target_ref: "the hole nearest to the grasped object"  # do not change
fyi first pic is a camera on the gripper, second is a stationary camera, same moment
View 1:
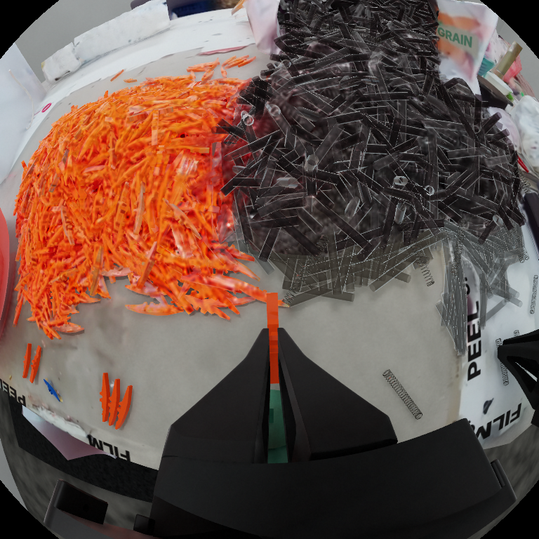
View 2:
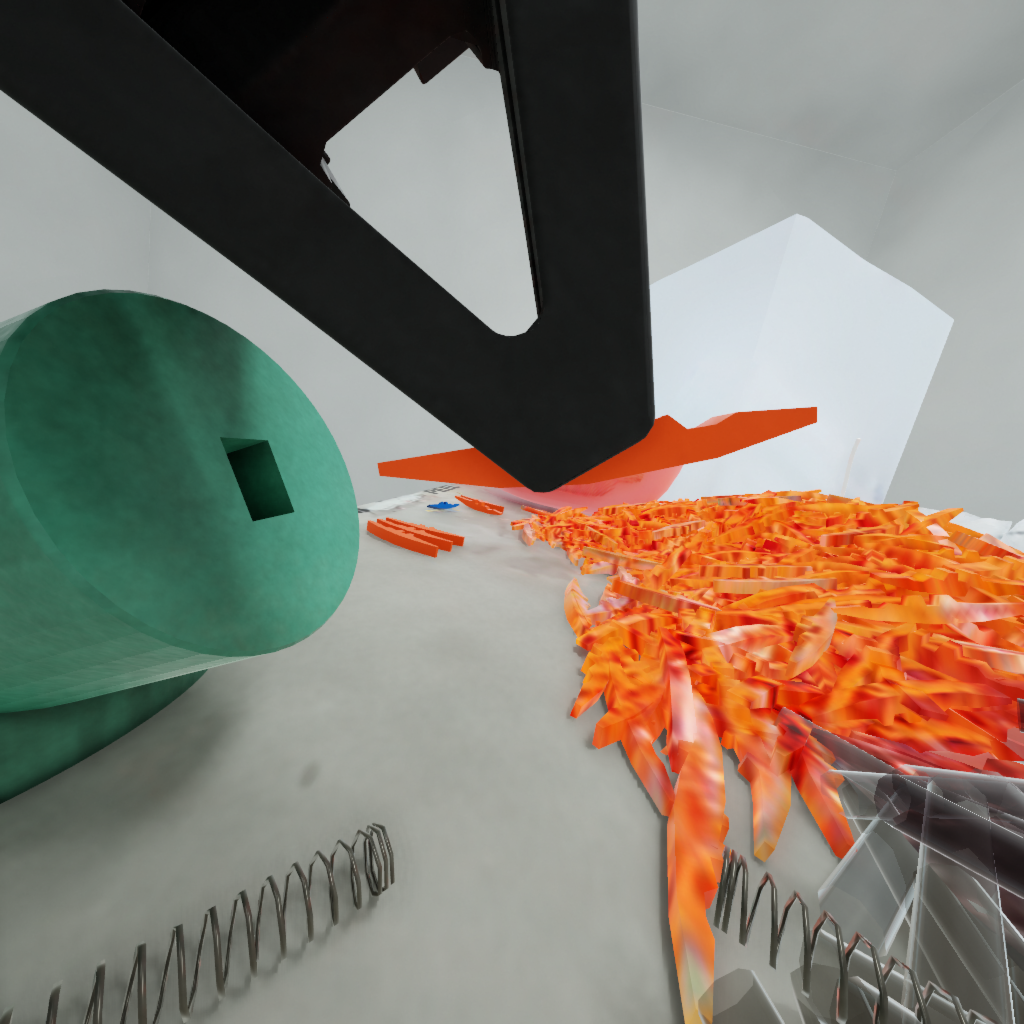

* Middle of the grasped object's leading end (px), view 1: (274, 382)
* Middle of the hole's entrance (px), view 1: (265, 415)
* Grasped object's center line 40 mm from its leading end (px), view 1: (272, 309)
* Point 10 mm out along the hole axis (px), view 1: (265, 403)
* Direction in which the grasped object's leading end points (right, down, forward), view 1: [0.03, 1.00, 0.05]
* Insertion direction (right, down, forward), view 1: [0.04, 0.98, 0.19]
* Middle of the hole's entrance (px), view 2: (260, 478)
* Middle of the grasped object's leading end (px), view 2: (388, 469)
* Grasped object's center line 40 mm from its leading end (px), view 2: (723, 422)
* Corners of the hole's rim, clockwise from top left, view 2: (219, 437), (267, 440), (294, 512), (252, 521)
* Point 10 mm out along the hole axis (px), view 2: (322, 458)
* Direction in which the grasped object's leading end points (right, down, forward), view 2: [-0.99, 0.12, 0.10]
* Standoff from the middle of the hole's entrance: 20.9 mm
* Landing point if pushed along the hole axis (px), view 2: (242, 513)
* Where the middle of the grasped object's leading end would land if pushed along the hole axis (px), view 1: (275, 410)
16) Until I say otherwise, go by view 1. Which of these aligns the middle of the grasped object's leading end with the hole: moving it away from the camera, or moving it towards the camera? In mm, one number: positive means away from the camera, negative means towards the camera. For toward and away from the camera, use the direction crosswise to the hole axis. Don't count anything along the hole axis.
-4.4
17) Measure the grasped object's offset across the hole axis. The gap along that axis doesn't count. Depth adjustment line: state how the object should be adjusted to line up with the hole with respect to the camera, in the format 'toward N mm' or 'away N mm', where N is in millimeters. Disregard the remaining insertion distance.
toward 4.4 mm
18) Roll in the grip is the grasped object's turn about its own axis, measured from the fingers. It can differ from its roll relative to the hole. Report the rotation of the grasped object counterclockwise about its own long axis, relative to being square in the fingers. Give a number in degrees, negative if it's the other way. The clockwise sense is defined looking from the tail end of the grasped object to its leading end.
-0.3
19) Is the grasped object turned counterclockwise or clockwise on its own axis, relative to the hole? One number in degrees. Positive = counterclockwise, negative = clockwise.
+0.9
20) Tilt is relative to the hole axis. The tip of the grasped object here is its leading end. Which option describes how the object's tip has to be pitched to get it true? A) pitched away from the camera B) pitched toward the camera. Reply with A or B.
A
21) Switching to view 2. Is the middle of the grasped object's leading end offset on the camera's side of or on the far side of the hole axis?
Camera's side
